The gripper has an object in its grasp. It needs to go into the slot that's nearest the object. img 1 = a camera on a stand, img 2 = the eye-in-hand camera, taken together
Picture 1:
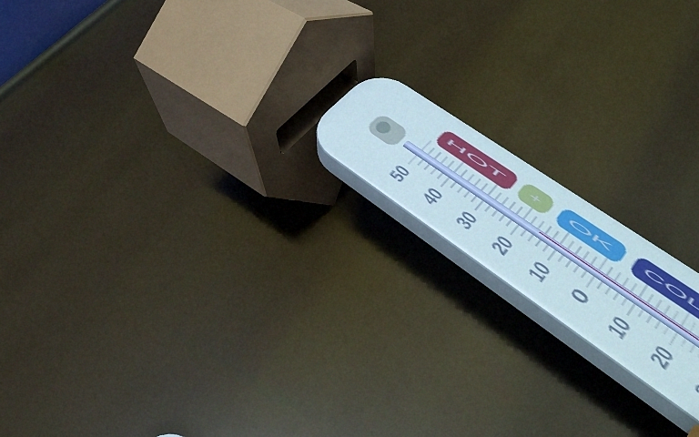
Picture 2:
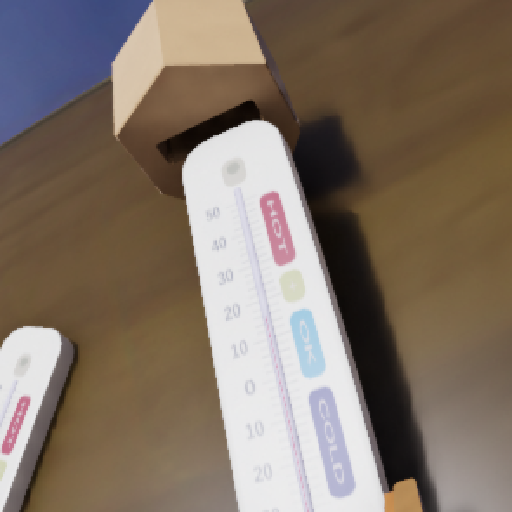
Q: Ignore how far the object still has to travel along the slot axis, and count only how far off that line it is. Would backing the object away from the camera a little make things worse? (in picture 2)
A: Yes

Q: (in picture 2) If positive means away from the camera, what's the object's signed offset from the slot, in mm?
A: +2 mm

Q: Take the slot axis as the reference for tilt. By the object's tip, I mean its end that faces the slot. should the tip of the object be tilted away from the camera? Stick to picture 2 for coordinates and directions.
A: yes

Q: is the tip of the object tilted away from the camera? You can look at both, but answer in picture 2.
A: no

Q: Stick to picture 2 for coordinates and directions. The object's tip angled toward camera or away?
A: toward

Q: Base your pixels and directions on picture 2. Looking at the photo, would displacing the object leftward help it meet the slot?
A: Yes

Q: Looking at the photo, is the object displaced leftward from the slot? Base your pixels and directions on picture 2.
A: No
